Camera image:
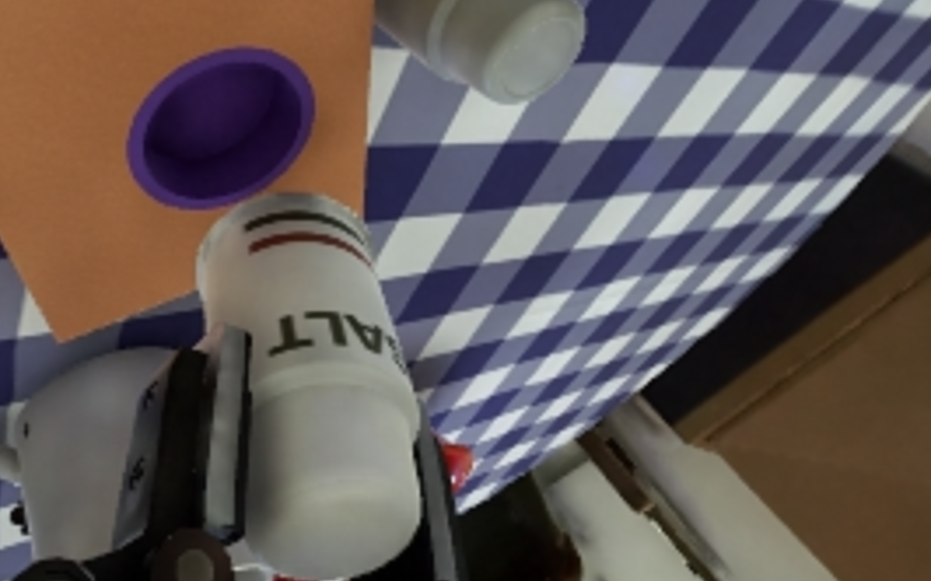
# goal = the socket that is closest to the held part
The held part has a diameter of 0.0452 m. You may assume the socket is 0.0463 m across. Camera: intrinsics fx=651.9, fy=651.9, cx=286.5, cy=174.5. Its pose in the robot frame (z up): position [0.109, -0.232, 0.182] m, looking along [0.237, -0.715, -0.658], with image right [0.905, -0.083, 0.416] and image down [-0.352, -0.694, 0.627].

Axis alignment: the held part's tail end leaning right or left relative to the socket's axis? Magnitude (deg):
left, 11.9°

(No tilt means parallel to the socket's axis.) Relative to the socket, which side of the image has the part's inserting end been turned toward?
Right

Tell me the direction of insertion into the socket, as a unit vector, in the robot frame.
[0.00, 0.00, -1.00]

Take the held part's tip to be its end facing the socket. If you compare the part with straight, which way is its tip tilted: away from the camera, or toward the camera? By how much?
Away from the camera, 18.3 degrees

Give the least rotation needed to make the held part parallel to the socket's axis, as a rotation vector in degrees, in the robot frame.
[15, 16, 0]

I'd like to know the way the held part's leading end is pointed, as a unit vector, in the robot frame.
[0.27, -0.25, -0.93]

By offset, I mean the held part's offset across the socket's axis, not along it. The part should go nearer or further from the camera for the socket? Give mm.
Nearer, 13 mm.

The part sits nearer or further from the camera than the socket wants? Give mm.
Further, 13 mm.
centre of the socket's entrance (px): [226, 135]
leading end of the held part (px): [285, 264]
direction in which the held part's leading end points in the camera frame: [-0.12, -0.51, 0.85]
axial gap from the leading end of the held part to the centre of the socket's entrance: 38 mm
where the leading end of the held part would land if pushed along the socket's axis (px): [231, 171]
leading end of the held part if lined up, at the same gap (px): [282, 228]
